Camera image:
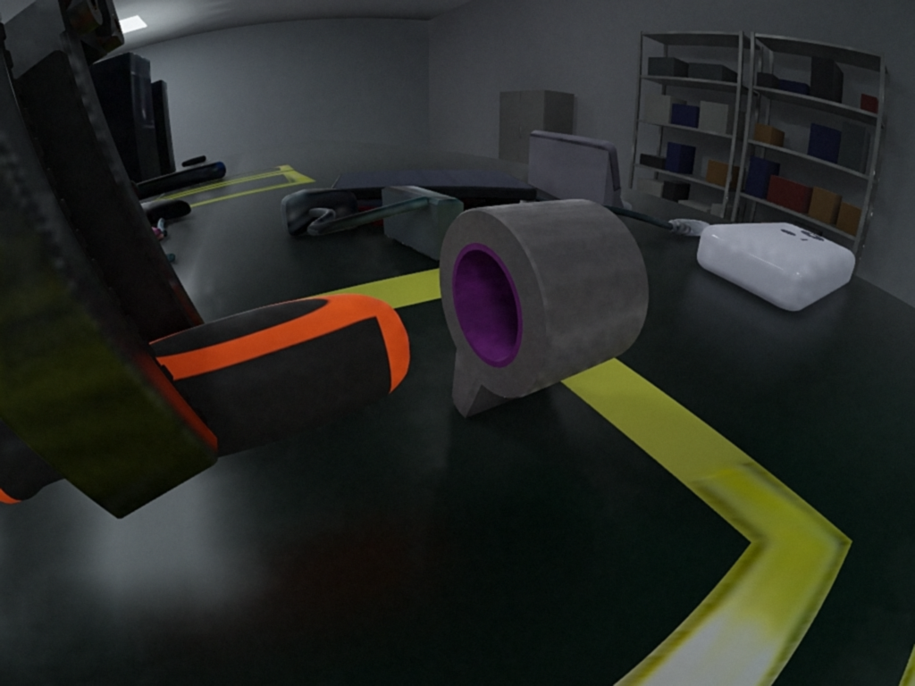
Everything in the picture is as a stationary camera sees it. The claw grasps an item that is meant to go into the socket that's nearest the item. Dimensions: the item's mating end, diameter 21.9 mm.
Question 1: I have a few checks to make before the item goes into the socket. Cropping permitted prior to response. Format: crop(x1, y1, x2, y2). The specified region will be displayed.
crop(160, 100, 690, 630)
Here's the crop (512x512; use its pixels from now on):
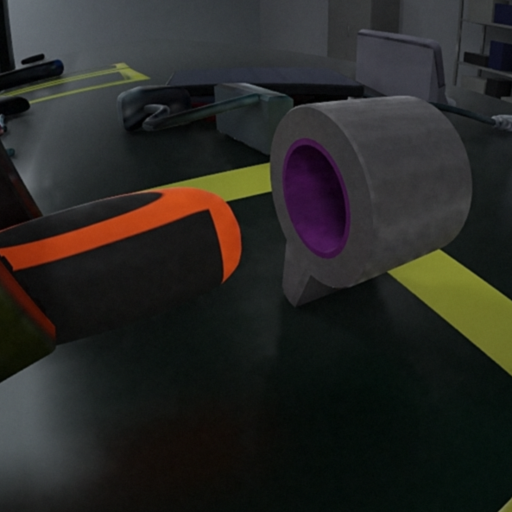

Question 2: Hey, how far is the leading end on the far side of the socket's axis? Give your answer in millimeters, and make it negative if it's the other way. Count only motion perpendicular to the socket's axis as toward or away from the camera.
+1

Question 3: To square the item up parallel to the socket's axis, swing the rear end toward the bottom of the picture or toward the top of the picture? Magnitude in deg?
down, 0.1 deg

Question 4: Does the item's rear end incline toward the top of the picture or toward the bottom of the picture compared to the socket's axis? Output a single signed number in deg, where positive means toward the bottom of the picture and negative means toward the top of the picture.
-0.1

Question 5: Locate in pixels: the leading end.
[239, 227]

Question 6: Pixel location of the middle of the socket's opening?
[312, 199]

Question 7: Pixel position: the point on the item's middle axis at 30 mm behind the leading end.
[83, 271]

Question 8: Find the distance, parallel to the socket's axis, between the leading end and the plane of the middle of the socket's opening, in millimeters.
17 mm

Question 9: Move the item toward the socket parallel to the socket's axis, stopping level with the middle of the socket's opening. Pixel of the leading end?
[313, 207]
